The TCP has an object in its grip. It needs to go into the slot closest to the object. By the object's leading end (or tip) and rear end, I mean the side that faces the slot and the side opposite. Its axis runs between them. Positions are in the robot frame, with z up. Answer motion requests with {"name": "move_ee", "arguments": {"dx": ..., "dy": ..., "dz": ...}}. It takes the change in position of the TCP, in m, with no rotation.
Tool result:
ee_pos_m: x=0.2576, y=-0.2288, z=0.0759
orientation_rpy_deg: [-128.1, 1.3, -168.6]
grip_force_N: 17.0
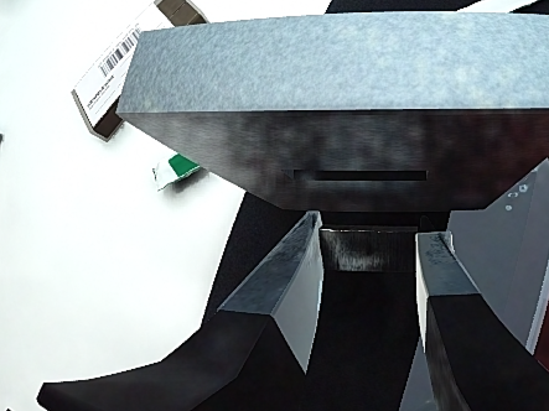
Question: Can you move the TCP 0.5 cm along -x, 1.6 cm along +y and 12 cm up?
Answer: {"name": "move_ee", "arguments": {"dx": -0.0050, "dy": 0.0160, "dz": 0.1200}}

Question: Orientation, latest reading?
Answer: [-128.1, 1.3, -168.6]
